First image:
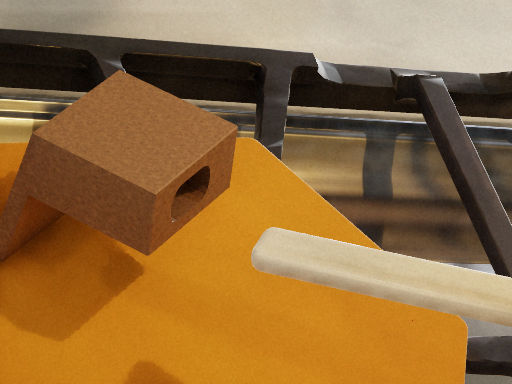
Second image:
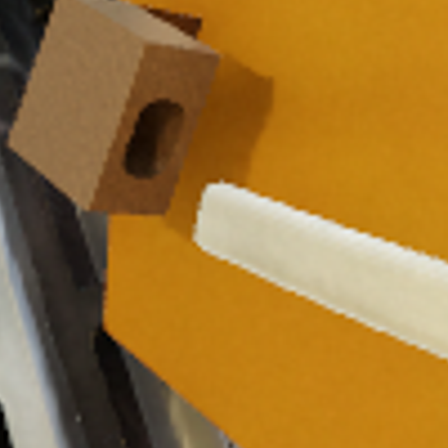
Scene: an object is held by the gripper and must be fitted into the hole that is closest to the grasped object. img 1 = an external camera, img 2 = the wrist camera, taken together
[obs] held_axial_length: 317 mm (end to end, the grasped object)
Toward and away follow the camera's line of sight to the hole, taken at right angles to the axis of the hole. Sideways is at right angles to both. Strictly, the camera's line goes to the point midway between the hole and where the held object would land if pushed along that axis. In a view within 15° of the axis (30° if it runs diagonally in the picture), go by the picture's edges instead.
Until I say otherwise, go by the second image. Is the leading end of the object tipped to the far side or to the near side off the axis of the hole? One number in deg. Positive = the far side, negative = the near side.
+11
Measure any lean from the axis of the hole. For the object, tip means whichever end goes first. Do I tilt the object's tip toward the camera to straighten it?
Yes.
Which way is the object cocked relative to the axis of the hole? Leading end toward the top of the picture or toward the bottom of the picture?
down
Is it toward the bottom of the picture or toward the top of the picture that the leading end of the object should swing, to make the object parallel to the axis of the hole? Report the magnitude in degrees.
8 degrees up
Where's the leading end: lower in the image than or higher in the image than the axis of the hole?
lower
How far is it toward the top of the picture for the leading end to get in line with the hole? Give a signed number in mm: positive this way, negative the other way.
+6.4
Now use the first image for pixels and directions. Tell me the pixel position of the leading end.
(256, 246)
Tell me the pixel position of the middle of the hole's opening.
(190, 193)
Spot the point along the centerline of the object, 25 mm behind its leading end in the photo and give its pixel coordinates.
(340, 266)
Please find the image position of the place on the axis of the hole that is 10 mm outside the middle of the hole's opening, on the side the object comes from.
(219, 208)
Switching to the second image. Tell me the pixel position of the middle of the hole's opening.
(154, 139)
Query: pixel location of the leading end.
(208, 213)
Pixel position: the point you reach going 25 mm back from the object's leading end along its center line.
(269, 237)
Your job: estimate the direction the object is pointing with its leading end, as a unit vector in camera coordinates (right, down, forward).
[-0.63, -0.04, 0.78]
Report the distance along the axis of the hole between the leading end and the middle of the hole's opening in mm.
27.5 mm
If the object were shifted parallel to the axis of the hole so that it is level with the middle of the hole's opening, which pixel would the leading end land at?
(146, 167)
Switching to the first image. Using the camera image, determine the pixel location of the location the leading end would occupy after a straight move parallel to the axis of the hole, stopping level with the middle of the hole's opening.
(176, 206)
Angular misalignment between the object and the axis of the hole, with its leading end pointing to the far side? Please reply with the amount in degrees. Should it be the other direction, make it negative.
-4
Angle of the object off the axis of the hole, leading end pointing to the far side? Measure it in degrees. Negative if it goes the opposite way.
-4
